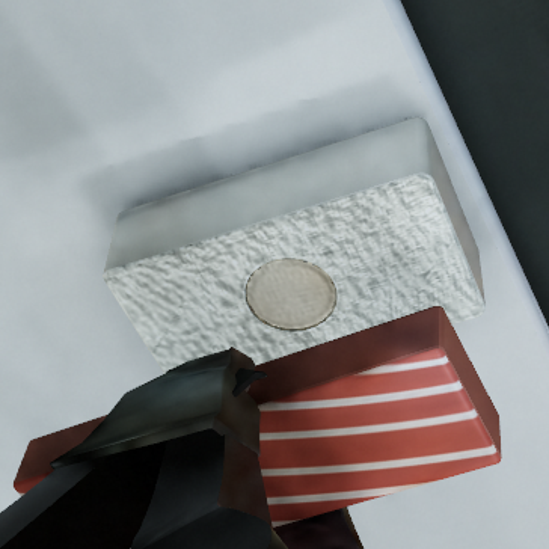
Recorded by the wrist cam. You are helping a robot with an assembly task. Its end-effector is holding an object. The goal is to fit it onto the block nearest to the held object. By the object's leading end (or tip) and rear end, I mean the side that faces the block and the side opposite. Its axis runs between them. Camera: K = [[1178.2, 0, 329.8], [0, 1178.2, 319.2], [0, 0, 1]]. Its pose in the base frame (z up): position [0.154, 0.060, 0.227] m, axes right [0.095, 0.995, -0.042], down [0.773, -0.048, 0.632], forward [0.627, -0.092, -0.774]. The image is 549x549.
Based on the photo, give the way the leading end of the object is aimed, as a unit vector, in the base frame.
[0.02, 0.02, -1.00]

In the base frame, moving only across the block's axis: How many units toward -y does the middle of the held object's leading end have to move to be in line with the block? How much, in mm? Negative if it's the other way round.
-1.2

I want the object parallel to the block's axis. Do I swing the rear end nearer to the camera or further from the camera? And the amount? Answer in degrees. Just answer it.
Further, 0.7°

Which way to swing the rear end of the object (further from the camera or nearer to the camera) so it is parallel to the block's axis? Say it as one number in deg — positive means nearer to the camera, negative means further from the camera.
-0.7

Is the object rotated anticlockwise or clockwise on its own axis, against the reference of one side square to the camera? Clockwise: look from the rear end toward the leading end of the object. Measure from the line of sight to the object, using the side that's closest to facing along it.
Anticlockwise

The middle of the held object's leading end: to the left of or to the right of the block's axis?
Left

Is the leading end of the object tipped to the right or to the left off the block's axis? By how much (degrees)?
Right, 1.4°

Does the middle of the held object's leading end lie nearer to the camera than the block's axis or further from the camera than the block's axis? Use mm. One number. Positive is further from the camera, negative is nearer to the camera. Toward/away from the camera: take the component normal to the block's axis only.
-12.7

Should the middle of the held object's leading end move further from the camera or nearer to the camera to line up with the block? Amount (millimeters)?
Further, 12.7 mm

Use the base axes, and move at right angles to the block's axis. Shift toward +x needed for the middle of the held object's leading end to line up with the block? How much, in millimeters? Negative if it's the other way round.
13.2

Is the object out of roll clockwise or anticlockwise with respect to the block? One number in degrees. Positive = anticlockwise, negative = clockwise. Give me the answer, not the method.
3.7

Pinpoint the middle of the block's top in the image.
(294, 295)

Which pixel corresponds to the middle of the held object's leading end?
(257, 428)

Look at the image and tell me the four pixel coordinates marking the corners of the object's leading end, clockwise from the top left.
(24, 439), (441, 300), (501, 416), (105, 533)

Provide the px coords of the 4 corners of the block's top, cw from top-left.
(98, 273), (428, 169), (488, 316), (181, 401)

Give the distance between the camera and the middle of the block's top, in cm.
24.2 cm

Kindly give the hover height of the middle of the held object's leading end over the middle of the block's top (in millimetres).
52.3 mm

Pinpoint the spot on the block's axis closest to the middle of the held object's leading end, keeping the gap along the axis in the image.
(274, 483)

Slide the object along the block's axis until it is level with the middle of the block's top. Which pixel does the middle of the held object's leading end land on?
(280, 242)

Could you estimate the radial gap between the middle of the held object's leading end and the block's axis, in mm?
13.3 mm
